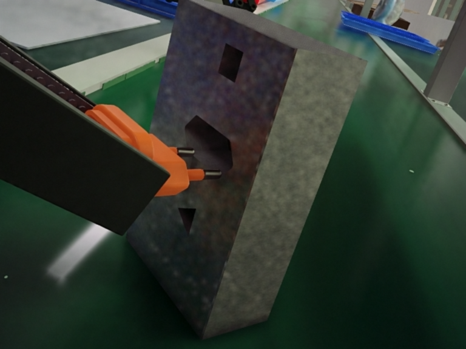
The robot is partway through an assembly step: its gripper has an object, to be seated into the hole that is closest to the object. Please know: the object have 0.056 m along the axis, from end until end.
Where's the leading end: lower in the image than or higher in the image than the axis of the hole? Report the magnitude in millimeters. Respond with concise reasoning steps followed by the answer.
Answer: Leading end at [205, 162], hole at [207, 145]
Gap along the axis ≈ 1.3 mm
Pushed straight in, it lands at [208, 162]
Its miss has a component of 17.0 px down in the image
Scale that way ≈ 2.6 px/mm
Offset = 17.0 / 2.6 = 6.5 mm
Answer: Lower, 6.5 mm

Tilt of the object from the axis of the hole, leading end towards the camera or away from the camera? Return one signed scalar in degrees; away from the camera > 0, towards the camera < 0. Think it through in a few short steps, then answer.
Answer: If it were straight, the object would be seen about 55° from end-on
It's seen about 49° from end-on
Its back end leans 55 - 49 = 6° towards the camera, so its leading end points away from the camera
Answer: 6

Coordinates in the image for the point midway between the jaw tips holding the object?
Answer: [113, 167]

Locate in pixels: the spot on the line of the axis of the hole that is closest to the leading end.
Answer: [204, 145]

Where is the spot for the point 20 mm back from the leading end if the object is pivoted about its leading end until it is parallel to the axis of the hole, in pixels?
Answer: [160, 163]

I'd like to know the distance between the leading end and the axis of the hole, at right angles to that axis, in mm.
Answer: 6.6 mm
